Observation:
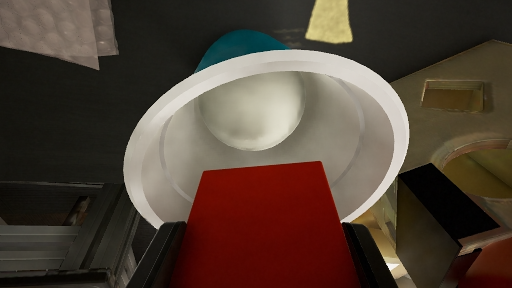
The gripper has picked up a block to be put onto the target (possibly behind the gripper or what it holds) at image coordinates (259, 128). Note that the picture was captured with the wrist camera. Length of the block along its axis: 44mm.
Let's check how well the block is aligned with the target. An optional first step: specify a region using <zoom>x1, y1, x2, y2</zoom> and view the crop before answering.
<zoom>160, 48, 400, 288</zoom>
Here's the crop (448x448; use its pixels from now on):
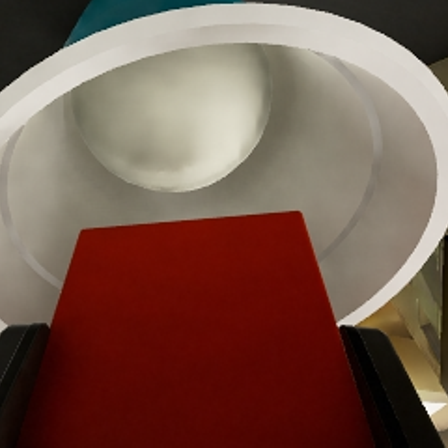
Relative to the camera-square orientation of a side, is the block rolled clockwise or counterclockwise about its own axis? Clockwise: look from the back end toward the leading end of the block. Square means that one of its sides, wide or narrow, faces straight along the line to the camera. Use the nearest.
counterclockwise
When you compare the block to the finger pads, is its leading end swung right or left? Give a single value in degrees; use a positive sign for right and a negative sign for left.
-1
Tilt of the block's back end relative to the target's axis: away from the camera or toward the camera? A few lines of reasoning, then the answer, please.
If it were straight, the block would be seen about 55° from end-on
It's seen about 53° from end-on
Its back end leans 55 - 53 = 2° toward the camera, so its leading end points away from the camera
Answer: toward
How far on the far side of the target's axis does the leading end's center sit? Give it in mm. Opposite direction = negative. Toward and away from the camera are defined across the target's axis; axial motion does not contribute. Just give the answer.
11.9
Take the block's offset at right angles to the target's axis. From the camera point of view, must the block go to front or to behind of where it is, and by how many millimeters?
To front, 11.9 mm
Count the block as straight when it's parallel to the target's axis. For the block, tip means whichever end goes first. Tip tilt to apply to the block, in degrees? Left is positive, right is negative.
+9°
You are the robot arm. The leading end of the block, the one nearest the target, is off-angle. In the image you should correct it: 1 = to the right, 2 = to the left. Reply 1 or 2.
2
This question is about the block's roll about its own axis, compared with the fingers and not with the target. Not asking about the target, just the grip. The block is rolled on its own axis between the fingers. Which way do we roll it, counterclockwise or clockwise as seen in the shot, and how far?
Clockwise, 6°
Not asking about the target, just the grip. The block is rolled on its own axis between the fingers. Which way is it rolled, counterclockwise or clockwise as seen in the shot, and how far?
Counterclockwise, 6°
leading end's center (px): (199, 286)
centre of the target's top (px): (185, 149)
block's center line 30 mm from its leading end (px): (201, 433)
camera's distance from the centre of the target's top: 11.2 cm
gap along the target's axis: 36.7 mm
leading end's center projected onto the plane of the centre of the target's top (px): (178, 184)
